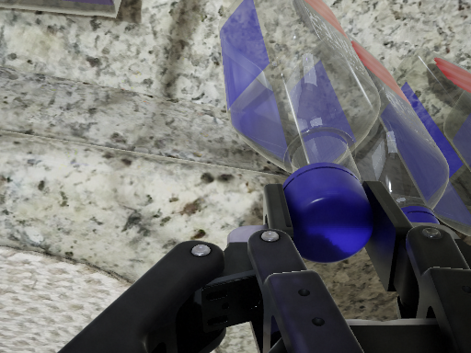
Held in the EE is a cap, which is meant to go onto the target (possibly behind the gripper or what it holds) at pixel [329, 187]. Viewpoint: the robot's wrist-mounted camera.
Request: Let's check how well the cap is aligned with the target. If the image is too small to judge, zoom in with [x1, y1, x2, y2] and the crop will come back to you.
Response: [200, 90, 390, 280]
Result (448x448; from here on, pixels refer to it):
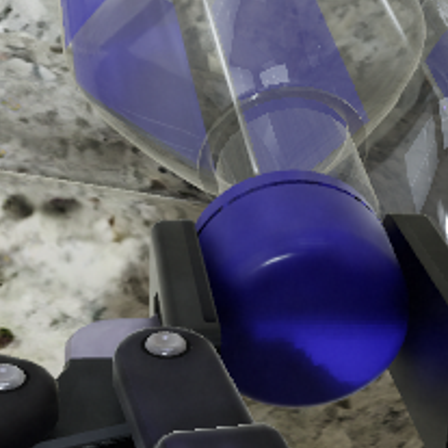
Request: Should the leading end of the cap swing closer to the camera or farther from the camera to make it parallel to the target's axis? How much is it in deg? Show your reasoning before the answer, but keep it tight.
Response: Leading end at (283, 257)
20 mm back along its center line: (307, 334)
If it were straight, that would be at (312, 355)
The difference has a component of 18.7 px closer to the camera
At about 4.64 px/mm, that's 18.7 / 4.64 = 4.0 mm
Its rear end leans asin(4.0 / 20) = 12° that way, so its leading end points farther from the camera
Answer: closer, 12°
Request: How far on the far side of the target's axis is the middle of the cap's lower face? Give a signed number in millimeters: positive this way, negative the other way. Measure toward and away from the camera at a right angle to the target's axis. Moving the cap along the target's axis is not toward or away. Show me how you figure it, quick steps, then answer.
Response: Leading end at (283, 257), target at (305, 228)
Gap along the axis ≈ 17.0 mm
Pushed straight on, it lands at (262, 186)
Its miss has a component of 52.5 px closer to the camera
Scale that way ≈ 4.3 px/mm
Offset = 52.5 / 4.3 = 12.2 mm
Answer: -12.2
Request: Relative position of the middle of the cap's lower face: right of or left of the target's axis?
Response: left
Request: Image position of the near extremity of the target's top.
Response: (289, 174)
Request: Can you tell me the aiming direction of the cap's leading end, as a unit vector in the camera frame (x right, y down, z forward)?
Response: [-0.01, -0.50, 0.87]
